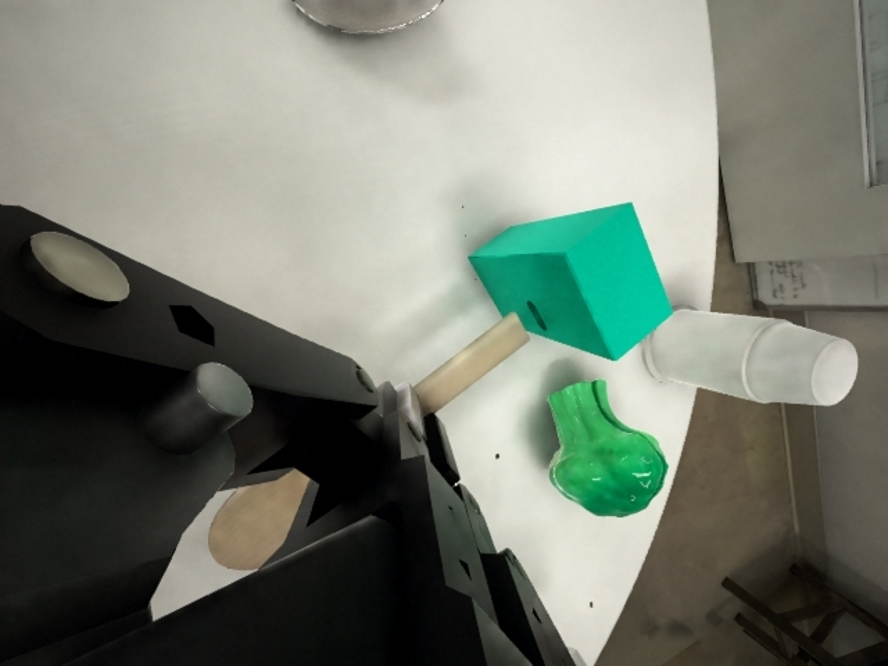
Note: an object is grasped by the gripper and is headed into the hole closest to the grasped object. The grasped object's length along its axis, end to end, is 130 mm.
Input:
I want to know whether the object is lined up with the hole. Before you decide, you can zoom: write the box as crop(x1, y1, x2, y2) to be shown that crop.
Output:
crop(390, 250, 570, 430)
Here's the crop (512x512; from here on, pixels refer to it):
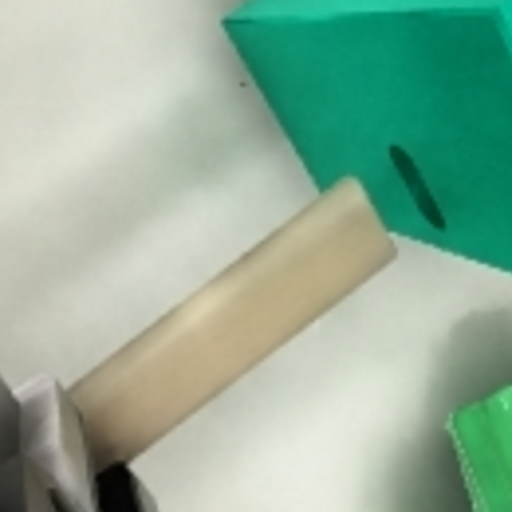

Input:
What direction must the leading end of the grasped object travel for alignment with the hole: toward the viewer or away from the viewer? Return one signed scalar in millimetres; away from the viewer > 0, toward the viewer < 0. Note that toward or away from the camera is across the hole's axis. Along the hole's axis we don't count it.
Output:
0

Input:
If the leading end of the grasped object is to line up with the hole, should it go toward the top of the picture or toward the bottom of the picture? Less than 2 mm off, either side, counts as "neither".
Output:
neither
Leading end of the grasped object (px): [375, 214]
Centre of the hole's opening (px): [417, 188]
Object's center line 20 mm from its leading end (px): [261, 303]
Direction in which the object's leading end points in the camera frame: [0.79, -0.59, 0.15]
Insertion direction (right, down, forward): [0.79, -0.59, 0.14]
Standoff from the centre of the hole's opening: 7 mm
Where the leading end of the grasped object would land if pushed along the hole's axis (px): [413, 185]
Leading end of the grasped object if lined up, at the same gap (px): [379, 217]
